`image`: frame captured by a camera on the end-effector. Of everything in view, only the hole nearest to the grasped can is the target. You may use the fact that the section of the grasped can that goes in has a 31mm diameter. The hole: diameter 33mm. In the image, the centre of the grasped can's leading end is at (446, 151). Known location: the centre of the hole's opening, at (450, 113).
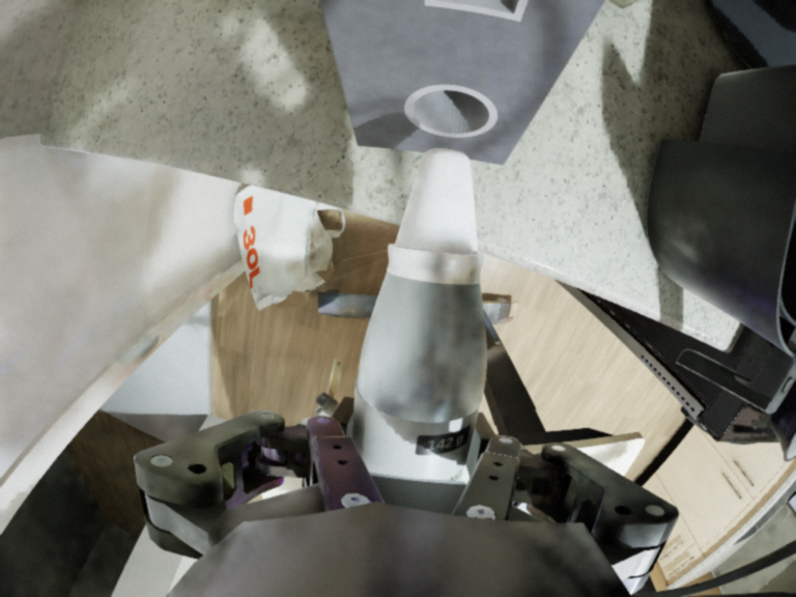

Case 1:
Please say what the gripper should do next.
Tilt the grasped can's tail end 16 degrees toward the viewer, pivoting on its leading end. Move the grasped can 9 mm away from the viewer. Then slide it straight in.
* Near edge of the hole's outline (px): (452, 90)
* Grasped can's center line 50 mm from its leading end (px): (432, 281)
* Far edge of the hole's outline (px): (448, 133)
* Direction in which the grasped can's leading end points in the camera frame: [0.10, -0.97, -0.21]
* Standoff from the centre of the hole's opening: 24 mm
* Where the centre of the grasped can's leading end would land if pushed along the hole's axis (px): (451, 101)
